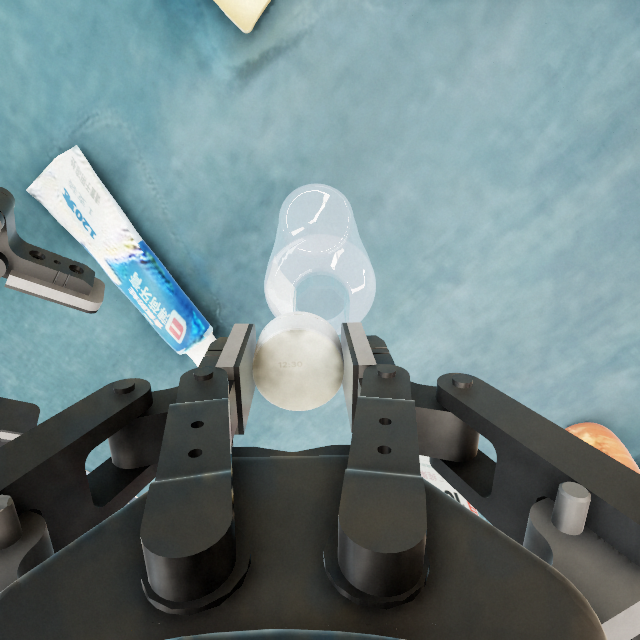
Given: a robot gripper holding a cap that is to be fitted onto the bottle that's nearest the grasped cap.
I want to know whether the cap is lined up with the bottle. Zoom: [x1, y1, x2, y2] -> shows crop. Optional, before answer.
[220, 250, 400, 430]
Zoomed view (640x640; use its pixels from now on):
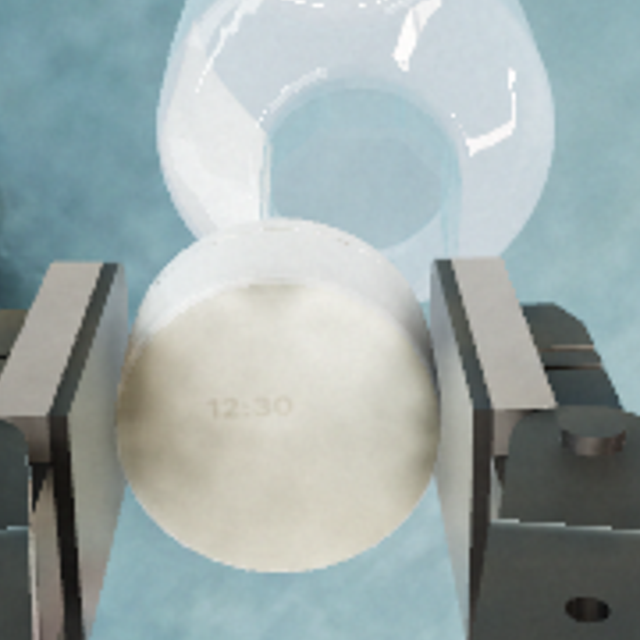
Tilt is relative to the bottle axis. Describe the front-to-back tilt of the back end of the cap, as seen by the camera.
Leaning toward the camera
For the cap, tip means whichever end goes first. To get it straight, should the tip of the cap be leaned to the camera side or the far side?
Lean it 5° to the camera side.
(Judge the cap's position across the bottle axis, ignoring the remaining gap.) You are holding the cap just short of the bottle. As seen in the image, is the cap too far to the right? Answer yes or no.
No
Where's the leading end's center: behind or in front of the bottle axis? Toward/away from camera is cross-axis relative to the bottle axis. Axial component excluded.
Behind
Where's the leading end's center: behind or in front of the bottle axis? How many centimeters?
Behind, 0.12 cm
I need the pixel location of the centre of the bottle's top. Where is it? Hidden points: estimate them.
(360, 220)
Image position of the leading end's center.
(281, 358)
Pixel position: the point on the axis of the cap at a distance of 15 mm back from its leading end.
(278, 423)
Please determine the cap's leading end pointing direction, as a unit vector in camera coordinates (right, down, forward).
[-0.03, -0.35, 0.94]
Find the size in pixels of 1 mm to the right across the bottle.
8.2
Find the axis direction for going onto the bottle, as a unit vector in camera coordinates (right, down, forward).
[-0.01, -0.44, 0.90]
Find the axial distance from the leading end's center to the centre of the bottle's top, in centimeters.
3.17 cm
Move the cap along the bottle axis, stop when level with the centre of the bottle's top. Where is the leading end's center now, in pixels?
(288, 228)
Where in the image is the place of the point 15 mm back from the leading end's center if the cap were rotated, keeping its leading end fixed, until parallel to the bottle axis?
(276, 436)
